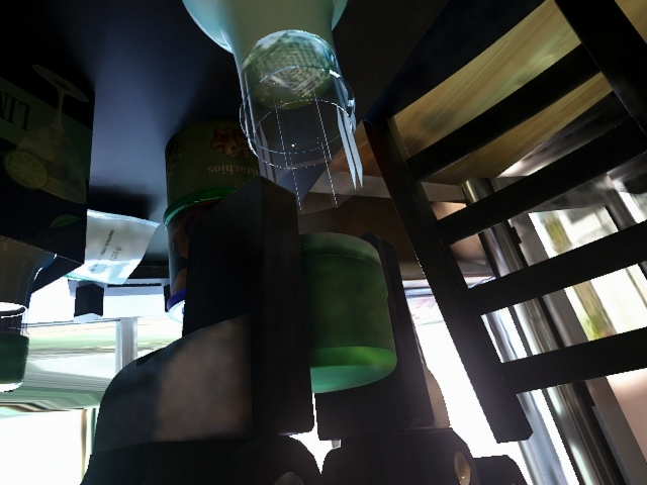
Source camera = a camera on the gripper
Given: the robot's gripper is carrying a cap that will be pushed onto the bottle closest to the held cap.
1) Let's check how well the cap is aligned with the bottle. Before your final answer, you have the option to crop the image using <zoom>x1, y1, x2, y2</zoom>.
<zoom>90, 90, 420, 420</zoom>
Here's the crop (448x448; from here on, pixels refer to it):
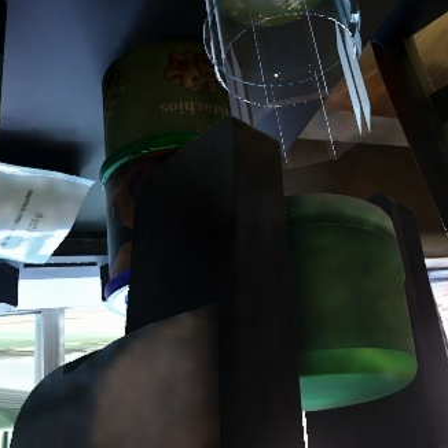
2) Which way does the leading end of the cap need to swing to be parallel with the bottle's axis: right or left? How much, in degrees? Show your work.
Leading end at (301, 240)
20 mm back along its center line: (317, 389)
If it were straight, that would be at (330, 390)
The difference has a component of 12.3 px left
At about 8.24 px/mm, that's 12.3 / 8.24 = 1.5 mm
Its tail end leans asin(1.5 / 20) = 4° that way, so its leading end points right
So: Left, 4 degrees
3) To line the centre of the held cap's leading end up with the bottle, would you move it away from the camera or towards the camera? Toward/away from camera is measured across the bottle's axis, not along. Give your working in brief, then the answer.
Leading end at (301, 240), bottle at (305, 134)
Gap along the axis ≈ 15.5 mm
Pushed straight on, it lands at (282, 145)
Its miss has a component of 5.8 px away from the camera
Scale that way ≈ 3.47 px/mm
Offset = 5.8 / 3.47 = 1.7 mm
So: Towards
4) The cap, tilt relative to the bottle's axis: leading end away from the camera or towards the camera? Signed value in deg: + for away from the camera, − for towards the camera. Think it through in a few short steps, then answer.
If it were straight, the cap would be seen about 70° from end-on
It's seen about 64° from end-on
Its tail end leans 70 - 64 = 6° towards the camera, so its leading end points away from the camera
So: 6
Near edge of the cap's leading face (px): (289, 193)
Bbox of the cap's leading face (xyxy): [206, 191, 392, 277]
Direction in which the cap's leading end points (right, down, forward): [-0.11, -0.86, 0.49]
